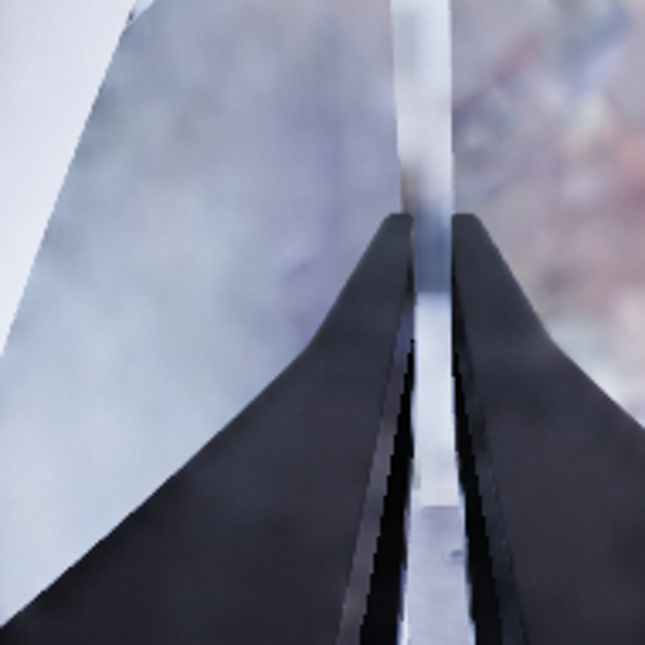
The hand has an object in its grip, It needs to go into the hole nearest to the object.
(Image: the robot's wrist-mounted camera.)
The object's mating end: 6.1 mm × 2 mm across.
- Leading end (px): (441,500)

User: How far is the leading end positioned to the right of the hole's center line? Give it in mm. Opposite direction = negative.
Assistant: -6.3

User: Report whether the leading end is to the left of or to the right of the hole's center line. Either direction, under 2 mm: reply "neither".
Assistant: Left
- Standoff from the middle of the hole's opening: 8.3 mm
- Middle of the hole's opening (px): (478,538)

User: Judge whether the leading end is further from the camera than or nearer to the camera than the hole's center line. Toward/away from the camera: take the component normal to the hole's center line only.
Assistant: Further

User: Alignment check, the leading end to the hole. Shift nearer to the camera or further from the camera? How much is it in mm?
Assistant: 2.7 mm nearer
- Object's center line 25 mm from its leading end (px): (439,407)

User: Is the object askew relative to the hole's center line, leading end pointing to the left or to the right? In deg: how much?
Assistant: 0 degrees

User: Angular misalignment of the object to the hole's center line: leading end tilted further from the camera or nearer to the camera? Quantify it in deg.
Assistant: 3 degrees nearer

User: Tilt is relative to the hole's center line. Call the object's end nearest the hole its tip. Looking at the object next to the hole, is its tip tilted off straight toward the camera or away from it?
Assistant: Its tip is tilted off toward the camera.
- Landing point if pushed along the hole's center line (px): (441,524)
